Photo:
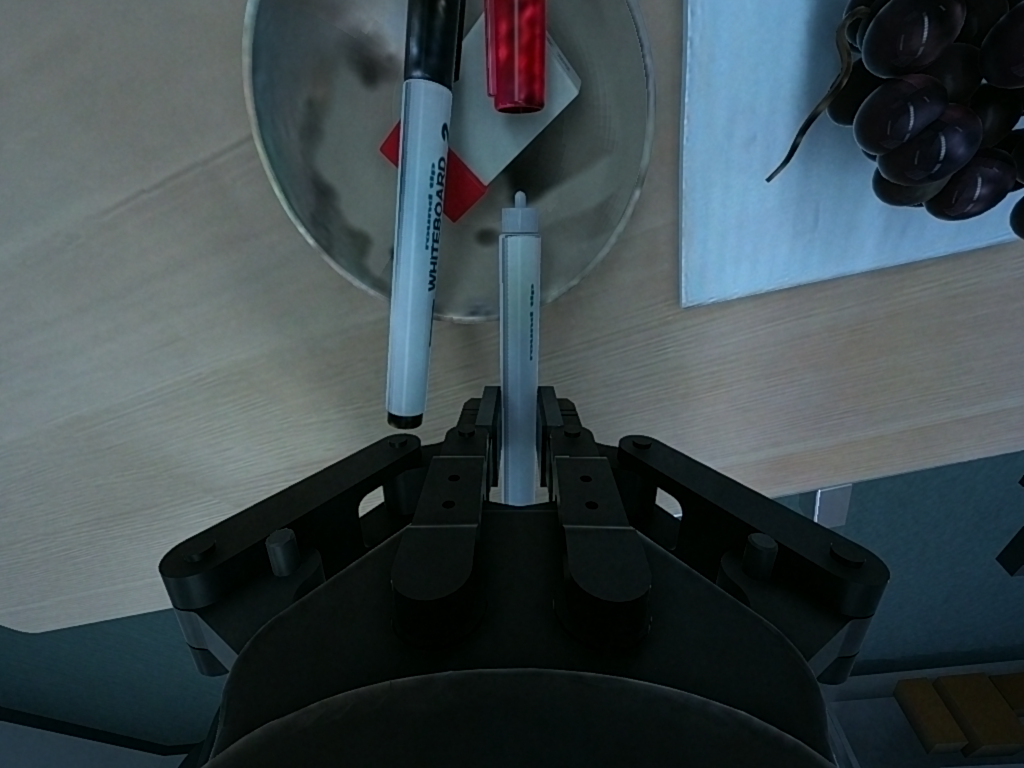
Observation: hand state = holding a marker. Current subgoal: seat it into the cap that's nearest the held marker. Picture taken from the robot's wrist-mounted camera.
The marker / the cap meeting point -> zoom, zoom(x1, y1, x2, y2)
zoom(410, 70, 670, 330)
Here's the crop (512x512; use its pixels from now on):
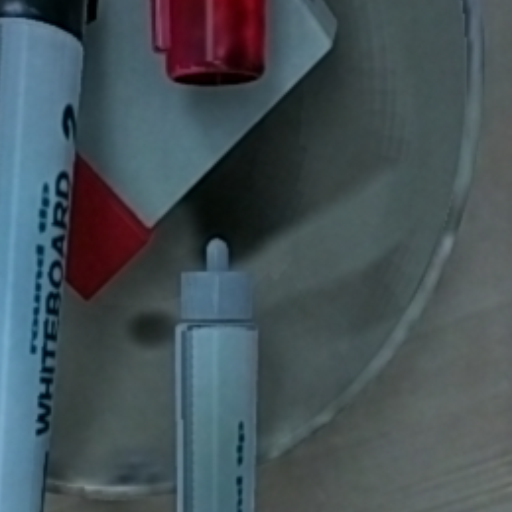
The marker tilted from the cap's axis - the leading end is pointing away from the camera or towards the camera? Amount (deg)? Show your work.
If it were straight, the marker would be seen about 91° from end-on
It's seen about 86° from end-on
Its rear end leans 91 - 86 = 5° towards the camera, so its leading end points away from the camera
=> 5 degrees away
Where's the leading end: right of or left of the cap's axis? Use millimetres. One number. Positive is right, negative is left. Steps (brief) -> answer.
Leading end at [217, 239], cap at [215, 79]
Gap along the axis ≈ 21.7 mm
Pushed straight in, it lands at [216, 76]
Its miss has a component of 0.6 px right
Scale that way ≈ 6.72 px/mm
Offset = 0.6 / 6.72 = 0.1 mm
=> 0.1
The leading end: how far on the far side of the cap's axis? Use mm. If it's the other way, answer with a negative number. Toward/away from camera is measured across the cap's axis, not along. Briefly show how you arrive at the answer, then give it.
Leading end at [217, 239], cap at [215, 79]
Gap along the axis ≈ 21.7 mm
Pushed straight in, it lands at [216, 76]
Its miss has a component of 2.4 px towards the camera
Scale that way ≈ 1.08 px/mm
Offset = 2.4 / 1.08 = 2.2 mm
=> -2.2
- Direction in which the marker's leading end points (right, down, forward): [0.00, -0.94, -0.35]
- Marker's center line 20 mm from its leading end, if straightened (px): [217, 368]
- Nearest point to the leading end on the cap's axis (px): [216, 238]
